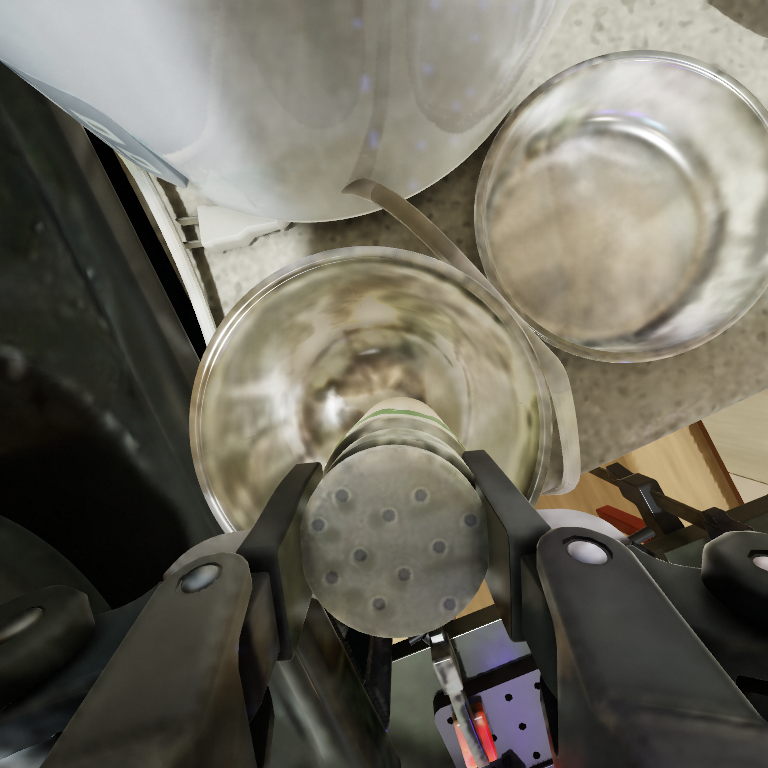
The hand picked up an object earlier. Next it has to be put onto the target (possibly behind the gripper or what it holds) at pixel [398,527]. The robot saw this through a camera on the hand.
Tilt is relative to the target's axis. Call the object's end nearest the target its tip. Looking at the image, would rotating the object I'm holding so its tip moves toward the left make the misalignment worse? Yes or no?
Yes
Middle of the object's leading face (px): [394, 533]
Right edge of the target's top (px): [491, 533]
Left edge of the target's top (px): [308, 521]
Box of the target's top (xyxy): [309, 437, 491, 616]
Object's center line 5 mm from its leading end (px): [395, 546]
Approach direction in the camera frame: [0.06, -0.03, 1.00]
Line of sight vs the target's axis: 27°
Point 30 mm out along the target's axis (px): [395, 643]
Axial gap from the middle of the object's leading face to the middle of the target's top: 2.7 mm
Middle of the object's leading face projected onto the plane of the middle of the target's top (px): [394, 527]
